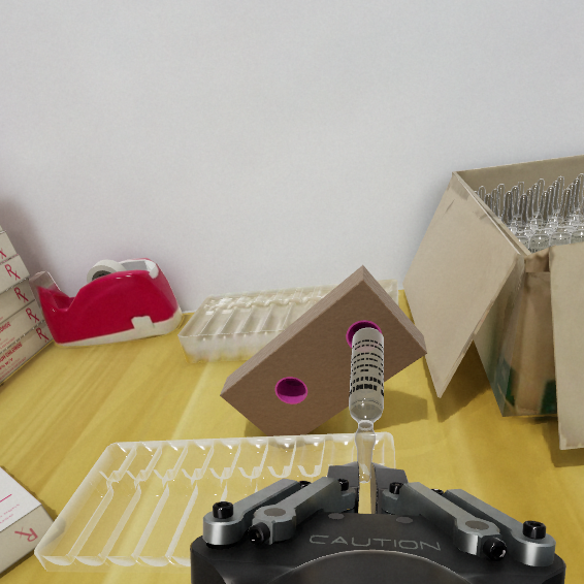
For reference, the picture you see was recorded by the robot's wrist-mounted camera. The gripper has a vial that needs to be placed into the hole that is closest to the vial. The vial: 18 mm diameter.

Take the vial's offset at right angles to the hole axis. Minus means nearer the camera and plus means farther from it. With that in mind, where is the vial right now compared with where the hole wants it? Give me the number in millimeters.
-1.8 mm

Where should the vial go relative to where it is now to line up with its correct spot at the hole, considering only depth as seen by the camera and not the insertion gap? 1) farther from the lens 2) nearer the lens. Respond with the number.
1

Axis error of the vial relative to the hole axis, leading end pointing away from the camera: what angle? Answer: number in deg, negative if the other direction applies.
-16.6

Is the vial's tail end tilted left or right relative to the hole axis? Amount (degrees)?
1.6 deg left

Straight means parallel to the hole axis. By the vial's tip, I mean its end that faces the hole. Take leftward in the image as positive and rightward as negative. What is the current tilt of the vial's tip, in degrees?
-1.6°
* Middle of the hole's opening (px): (364, 336)
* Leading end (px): (368, 337)
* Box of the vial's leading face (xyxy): [352, 326, 383, 348]
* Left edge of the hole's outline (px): (347, 337)
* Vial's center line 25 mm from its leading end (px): (367, 370)
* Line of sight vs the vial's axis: 44.5 deg
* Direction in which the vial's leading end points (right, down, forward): [0.08, -0.80, 0.60]
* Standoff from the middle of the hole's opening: 4.9 mm
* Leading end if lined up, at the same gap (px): (364, 340)
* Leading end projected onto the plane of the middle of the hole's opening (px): (368, 333)
